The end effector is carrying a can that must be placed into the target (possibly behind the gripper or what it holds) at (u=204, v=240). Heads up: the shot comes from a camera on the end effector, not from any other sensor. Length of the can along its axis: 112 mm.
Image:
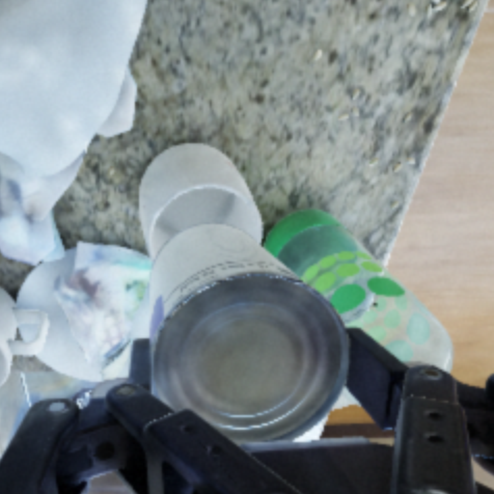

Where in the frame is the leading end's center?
[209, 282]
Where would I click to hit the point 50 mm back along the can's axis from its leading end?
[222, 311]
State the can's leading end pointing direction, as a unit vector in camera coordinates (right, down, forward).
[-0.03, -0.35, 0.94]
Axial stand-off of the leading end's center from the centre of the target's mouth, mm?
Can't tell exactly at this size: roughly 49 to 82 mm. A closer look would settle it.
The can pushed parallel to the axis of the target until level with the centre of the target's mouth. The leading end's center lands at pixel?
[195, 235]
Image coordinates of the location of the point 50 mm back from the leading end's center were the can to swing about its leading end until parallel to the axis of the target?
[225, 333]
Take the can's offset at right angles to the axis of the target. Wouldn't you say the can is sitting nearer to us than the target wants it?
Yes
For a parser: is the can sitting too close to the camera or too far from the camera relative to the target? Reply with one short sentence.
It is too close to the camera.
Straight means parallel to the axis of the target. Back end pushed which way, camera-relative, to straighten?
Away from the camera.
